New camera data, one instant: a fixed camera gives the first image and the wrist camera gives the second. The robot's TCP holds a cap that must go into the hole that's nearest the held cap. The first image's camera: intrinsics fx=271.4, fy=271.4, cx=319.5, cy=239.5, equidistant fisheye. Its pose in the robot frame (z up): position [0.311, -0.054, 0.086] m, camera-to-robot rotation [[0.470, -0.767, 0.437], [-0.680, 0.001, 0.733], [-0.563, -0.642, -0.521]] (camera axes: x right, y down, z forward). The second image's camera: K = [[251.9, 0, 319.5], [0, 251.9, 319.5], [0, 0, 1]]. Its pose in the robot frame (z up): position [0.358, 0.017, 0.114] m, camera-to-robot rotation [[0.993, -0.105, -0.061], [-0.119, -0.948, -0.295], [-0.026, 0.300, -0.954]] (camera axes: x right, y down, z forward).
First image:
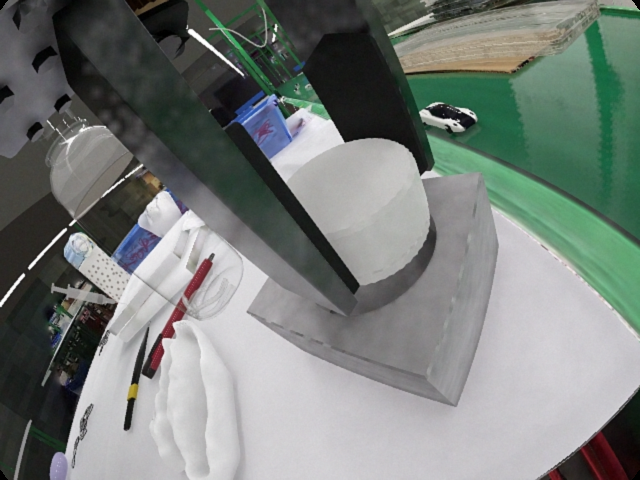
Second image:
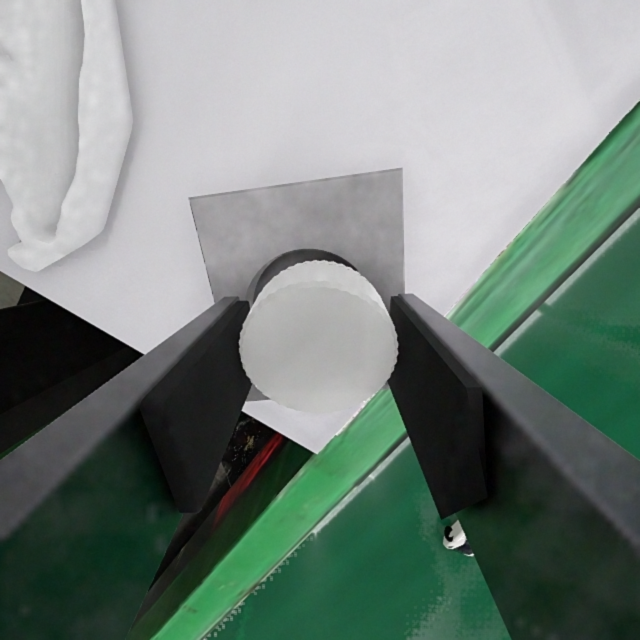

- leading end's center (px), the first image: x=363, y=228
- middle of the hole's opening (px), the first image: x=366, y=250
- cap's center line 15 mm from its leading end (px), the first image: x=343, y=189
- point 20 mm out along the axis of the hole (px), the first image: x=328, y=200
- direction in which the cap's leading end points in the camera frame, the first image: [0.44, 0.63, 0.64]
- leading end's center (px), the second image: x=319, y=322
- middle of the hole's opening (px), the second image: x=309, y=316
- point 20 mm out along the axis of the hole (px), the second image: x=303, y=340
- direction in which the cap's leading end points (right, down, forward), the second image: [0.01, -0.46, 0.89]
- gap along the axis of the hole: 5.4 mm
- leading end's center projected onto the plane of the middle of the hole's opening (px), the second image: x=319, y=317
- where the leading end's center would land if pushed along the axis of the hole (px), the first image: x=372, y=241

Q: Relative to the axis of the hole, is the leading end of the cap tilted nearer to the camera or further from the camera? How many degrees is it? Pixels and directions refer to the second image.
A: nearer, 9 degrees

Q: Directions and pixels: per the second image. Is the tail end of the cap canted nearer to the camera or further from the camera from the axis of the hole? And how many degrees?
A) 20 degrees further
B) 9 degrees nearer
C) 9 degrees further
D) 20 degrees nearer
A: C

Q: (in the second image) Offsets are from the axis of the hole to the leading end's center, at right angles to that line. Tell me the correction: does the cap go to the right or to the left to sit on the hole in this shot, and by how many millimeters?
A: To the left, 3.5 millimeters

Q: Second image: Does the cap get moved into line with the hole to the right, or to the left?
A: left

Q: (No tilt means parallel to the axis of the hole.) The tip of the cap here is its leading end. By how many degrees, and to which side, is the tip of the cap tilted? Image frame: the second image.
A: 2° to the left

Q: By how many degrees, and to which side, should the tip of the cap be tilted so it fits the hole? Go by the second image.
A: 2° to the right
